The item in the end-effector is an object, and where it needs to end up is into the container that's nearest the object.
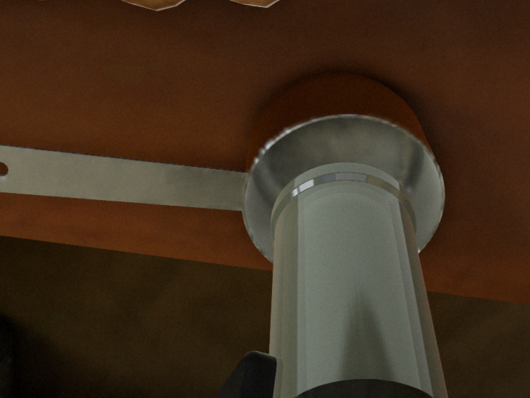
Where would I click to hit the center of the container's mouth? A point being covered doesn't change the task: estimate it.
(343, 205)

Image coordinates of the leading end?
(342, 220)

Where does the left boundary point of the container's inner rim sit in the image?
(245, 218)

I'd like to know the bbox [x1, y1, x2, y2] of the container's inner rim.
[244, 117, 441, 282]

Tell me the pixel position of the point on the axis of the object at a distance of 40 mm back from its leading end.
(353, 360)

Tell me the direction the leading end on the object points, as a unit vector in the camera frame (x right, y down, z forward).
[-0.01, -0.53, 0.85]

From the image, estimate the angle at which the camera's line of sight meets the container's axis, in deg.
34.4°

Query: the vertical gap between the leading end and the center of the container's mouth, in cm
2.30 cm

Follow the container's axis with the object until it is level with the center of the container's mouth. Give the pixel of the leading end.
(335, 168)

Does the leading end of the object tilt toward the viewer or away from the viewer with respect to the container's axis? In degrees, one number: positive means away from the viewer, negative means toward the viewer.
-3.8

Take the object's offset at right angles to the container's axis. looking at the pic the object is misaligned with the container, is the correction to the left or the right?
to the right

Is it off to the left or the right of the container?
left

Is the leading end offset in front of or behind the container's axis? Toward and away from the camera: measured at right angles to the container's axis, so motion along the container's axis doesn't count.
in front

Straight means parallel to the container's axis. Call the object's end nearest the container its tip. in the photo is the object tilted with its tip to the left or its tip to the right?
right

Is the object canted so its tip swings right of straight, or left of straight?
Right
